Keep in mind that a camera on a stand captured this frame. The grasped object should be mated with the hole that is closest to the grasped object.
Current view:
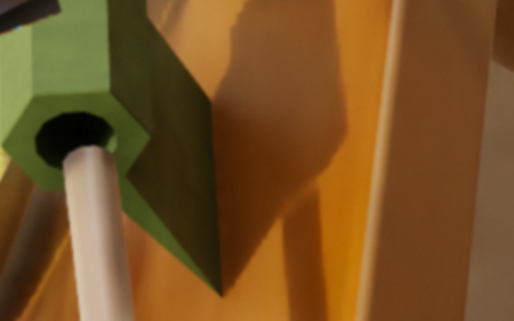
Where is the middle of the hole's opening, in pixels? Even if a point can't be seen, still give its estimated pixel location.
(75, 141)

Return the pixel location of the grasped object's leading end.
(89, 162)

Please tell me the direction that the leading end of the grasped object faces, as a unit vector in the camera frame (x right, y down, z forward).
[-0.10, -0.70, 0.71]

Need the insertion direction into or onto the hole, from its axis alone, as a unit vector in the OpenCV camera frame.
[-0.04, -0.66, 0.75]

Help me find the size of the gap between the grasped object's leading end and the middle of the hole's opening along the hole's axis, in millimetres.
4

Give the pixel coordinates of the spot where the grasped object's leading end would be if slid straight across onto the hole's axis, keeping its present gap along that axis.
(76, 159)

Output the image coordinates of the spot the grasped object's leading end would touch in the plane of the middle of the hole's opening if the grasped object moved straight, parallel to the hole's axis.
(88, 144)

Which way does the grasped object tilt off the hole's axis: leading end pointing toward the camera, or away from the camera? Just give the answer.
Toward

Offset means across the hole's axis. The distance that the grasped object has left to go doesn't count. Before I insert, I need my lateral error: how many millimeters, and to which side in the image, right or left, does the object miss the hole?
2 mm, right

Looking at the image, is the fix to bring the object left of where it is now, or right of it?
The fix is to bring it left.

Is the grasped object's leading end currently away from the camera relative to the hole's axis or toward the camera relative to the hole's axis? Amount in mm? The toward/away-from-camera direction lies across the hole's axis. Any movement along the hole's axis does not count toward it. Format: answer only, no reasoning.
1 mm away

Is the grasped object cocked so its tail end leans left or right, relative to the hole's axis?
Right
